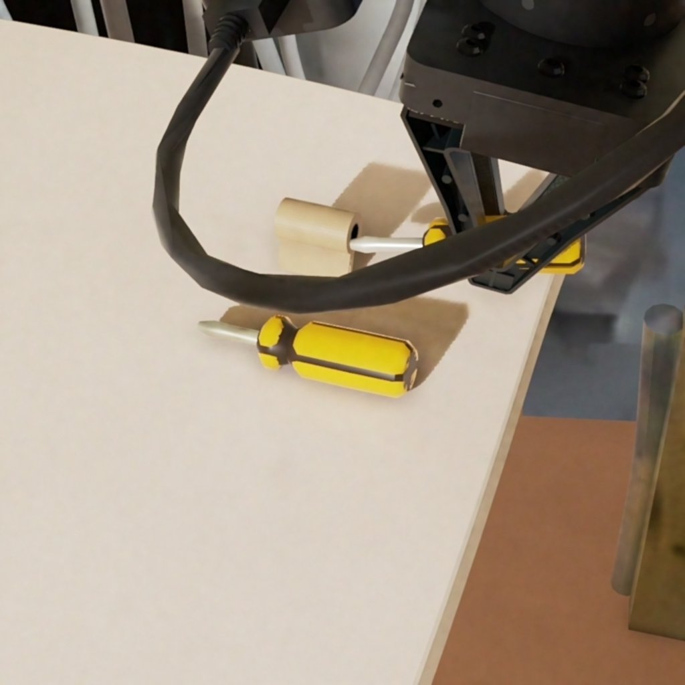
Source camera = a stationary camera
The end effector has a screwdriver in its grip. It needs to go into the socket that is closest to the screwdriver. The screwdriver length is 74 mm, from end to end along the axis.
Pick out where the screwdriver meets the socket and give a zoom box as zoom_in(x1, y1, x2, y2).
zoom_in(300, 200, 450, 350)
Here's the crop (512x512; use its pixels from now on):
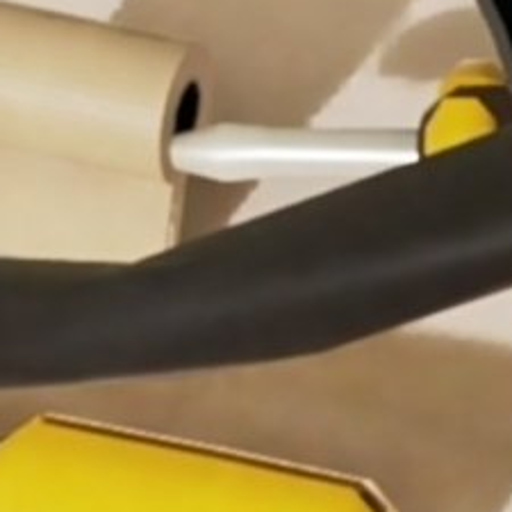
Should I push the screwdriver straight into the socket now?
Not yet. Swing the screwdriver's rear end 12° down in the image, pivoting on its leading end. Move the screwdriver 3.6 mm up in the image and 4.1 mm farther from the camera. Then guide it straight in.
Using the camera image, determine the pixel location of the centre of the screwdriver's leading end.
(176, 152)
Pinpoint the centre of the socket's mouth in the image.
(186, 114)
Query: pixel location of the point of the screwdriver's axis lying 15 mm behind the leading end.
(328, 151)
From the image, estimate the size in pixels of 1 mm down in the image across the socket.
10.6
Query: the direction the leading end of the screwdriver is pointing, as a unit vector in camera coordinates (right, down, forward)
[-0.94, -0.03, 0.35]
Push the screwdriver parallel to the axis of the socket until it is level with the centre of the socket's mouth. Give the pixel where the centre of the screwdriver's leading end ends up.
(164, 149)
